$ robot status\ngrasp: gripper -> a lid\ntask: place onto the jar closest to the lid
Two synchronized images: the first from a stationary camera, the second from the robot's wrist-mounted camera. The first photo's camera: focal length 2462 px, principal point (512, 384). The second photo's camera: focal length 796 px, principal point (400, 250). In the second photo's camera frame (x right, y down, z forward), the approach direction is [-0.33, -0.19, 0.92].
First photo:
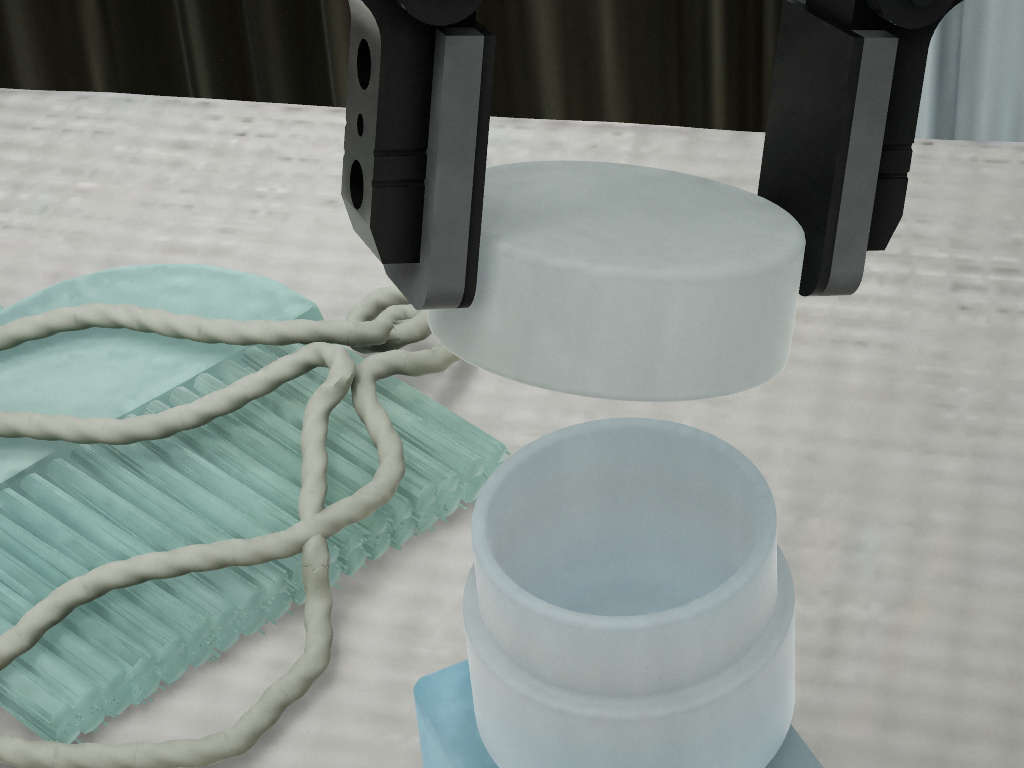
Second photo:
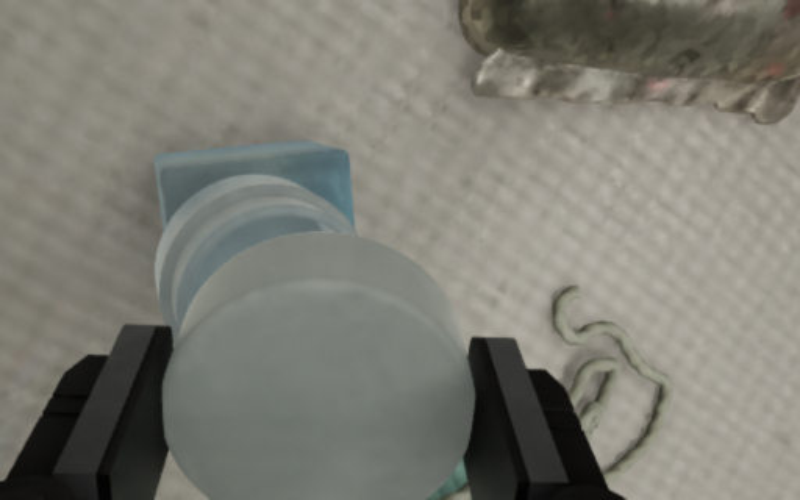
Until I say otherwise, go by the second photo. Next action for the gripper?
Tilt the lid's back end 15 deg to the right and 15 deg toward the top of the picture, pivoting on its leading end. Move the lid 0.6 mm to the left. Then slide it straight on.
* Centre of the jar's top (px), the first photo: (623, 515)
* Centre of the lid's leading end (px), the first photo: (607, 336)
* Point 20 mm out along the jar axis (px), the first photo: (617, 413)
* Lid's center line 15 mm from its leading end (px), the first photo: (619, 233)
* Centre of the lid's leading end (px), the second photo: (323, 356)
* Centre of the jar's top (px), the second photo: (283, 307)
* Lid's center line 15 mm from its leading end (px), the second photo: (320, 408)
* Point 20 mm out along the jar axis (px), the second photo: (302, 333)
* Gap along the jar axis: 34.1 mm
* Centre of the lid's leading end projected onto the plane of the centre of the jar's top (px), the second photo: (285, 307)
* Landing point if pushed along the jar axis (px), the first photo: (618, 515)

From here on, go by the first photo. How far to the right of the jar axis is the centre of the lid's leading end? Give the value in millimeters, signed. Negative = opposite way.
-0.7

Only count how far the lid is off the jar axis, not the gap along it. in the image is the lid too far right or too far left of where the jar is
too far left
